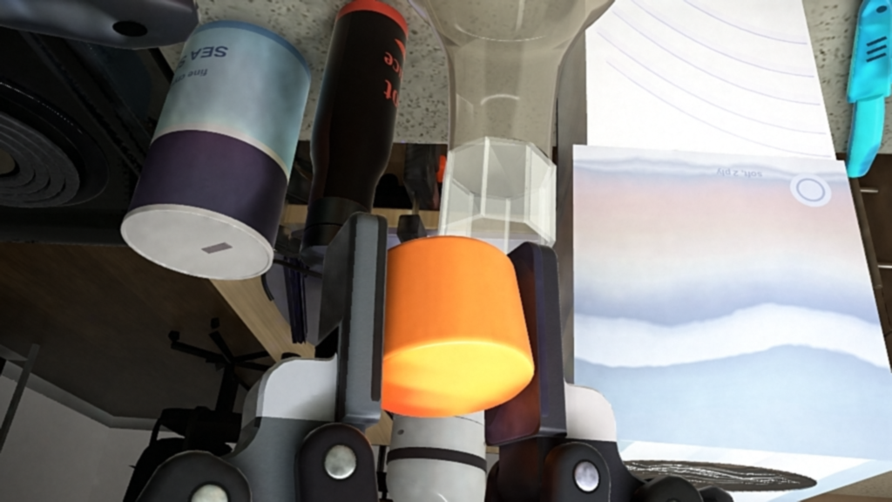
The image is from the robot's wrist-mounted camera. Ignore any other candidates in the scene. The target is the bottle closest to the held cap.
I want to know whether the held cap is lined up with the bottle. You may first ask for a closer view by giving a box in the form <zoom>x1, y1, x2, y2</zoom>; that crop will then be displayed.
<zoom>270, 50, 660, 440</zoom>
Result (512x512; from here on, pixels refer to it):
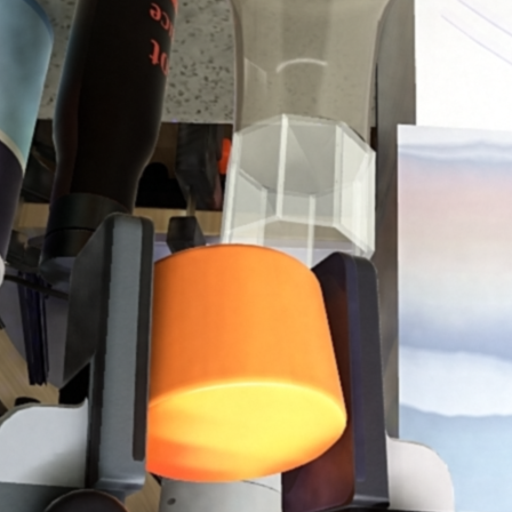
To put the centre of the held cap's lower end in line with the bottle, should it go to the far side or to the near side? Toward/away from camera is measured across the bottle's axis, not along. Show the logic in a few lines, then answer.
Leading end at (219, 301), bottle at (294, 255)
Gap along the axis ≈ 11.4 mm
Pushed straight on, it lands at (226, 235)
Its miss has a component of 14.9 px to the near side
Scale that way ≈ 3.03 px/mm
Offset = 14.9 / 3.03 = 4.9 mm
Final answer: Far side
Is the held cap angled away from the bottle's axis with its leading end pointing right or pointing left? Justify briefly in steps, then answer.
Leading end at (219, 301)
20 mm back along its center line: (232, 421)
If it were straight, that would be at (207, 429)
The difference has a component of 24.3 px right
At about 7.15 px/mm, that's 24.3 / 7.15 = 3.4 mm
Its tail end leans asin(3.4 / 20) = 10° that way, so its leading end points left
Final answer: Left
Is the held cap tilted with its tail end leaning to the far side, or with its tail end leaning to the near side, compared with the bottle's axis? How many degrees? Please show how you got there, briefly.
If it were straight, the held cap would be seen about 65° from end-on
It's seen about 57° from end-on
Its tail end leans 65 - 57 = 8° to the near side, so its leading end points to the far side
Final answer: 8° to the near side
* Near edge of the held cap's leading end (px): (218, 240)
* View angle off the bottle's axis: 62°
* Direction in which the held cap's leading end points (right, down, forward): [-0.09, -0.81, 0.58]
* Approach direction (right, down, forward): [0.08, -0.88, 0.46]
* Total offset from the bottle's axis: 12.1 mm
